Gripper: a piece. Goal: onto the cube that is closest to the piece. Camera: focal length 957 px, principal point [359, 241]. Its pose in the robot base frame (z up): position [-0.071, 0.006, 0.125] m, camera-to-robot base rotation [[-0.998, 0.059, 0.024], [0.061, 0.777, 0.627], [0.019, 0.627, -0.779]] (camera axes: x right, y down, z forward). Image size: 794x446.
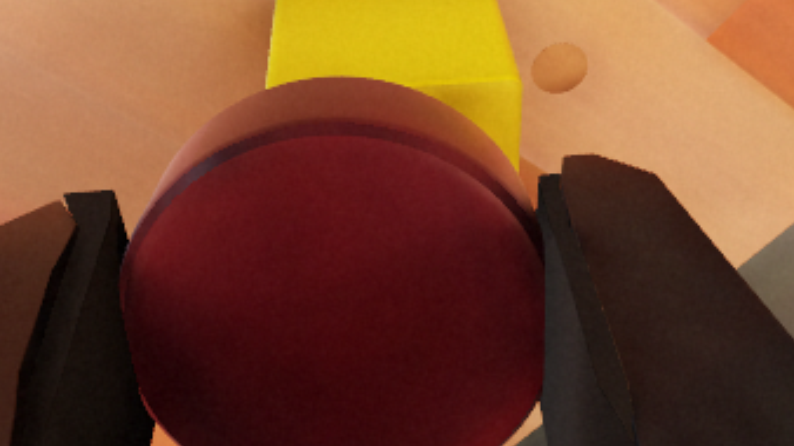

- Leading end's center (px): [342, 260]
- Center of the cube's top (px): [398, 192]
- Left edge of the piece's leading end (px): [151, 267]
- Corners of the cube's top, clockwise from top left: [263, 97], [524, 80], [514, 274], [290, 287]
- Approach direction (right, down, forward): [-0.02, -0.63, 0.78]
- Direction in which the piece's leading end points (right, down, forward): [0.01, -0.43, 0.90]
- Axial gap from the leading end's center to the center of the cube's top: 14.9 mm
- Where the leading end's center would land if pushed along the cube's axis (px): [341, 181]

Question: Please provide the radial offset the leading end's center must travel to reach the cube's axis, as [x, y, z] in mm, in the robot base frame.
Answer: [-6.8, 2.2, 0.0]

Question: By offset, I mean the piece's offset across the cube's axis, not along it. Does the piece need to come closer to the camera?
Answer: No.

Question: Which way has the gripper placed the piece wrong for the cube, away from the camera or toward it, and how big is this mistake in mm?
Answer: Toward the camera, 2.1 mm.

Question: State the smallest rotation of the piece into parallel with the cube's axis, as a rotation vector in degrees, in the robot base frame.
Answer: [-13, -1, 0]

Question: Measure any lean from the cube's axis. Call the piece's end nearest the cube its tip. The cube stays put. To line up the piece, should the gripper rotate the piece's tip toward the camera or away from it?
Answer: Rotate the tip 13.4° toward the camera.

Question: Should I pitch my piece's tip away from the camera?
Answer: No.

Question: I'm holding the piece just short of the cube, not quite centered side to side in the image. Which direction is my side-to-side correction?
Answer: Rightward.

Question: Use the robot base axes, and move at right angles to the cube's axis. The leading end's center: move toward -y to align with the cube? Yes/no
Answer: No

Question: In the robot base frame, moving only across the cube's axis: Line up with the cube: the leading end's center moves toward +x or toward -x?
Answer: -x
